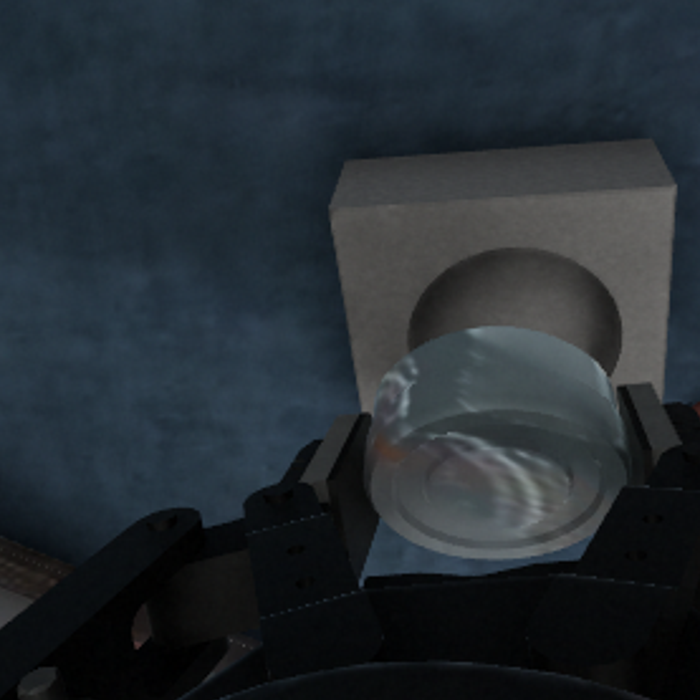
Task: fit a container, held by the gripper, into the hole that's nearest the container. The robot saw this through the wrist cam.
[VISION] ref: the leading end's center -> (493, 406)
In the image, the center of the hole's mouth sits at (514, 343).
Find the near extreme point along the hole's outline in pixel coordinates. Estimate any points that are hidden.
(509, 247)

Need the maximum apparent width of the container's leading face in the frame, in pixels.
236 px

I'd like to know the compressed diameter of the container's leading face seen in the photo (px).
153 px

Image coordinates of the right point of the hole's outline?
(622, 337)

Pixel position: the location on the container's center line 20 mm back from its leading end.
(497, 484)

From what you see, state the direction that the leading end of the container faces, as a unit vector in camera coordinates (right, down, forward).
[0.02, -0.69, 0.72]

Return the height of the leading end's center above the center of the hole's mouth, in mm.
33.8 mm

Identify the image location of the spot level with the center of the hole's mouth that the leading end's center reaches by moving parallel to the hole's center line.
(490, 323)

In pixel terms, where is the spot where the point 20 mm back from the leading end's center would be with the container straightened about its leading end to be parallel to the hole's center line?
(495, 468)

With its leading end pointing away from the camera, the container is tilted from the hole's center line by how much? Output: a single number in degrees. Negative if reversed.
-12

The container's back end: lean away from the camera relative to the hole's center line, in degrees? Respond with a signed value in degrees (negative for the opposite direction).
12

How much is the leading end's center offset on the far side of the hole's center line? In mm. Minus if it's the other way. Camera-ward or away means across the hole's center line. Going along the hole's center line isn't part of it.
-6.2

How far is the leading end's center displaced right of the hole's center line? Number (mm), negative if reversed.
-5.7

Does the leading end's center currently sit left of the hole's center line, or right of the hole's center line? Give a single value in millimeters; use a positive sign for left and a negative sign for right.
5.7
